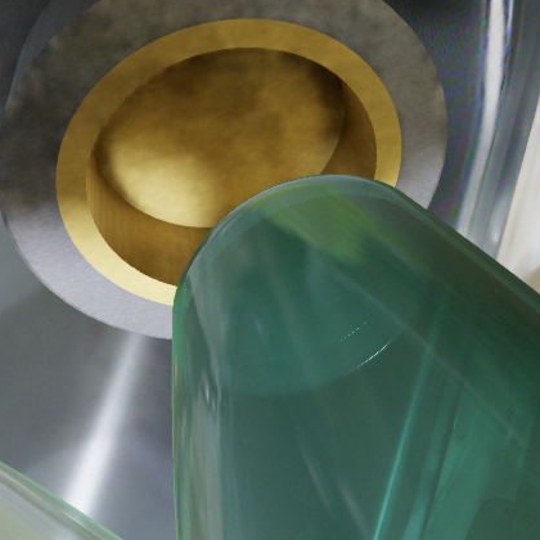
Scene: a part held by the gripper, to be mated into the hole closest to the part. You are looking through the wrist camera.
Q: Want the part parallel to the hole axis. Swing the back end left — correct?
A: Yes
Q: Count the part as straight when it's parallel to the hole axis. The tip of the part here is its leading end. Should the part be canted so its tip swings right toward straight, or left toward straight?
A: Right
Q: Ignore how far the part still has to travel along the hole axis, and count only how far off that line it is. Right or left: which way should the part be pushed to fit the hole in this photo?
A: It should be pushed to the left.
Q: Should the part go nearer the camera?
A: Yes
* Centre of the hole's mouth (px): (238, 182)
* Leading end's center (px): (301, 276)
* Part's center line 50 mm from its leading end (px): (406, 479)
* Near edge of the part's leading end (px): (272, 182)
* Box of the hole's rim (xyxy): [86, 47, 376, 290]
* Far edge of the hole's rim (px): (273, 280)
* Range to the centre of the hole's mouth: 15.7 cm
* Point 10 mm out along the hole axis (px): (246, 207)
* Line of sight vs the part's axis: 47 deg
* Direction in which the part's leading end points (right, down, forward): [-0.33, -0.49, 0.81]
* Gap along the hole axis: 20.1 mm
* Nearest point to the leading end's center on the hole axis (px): (254, 235)
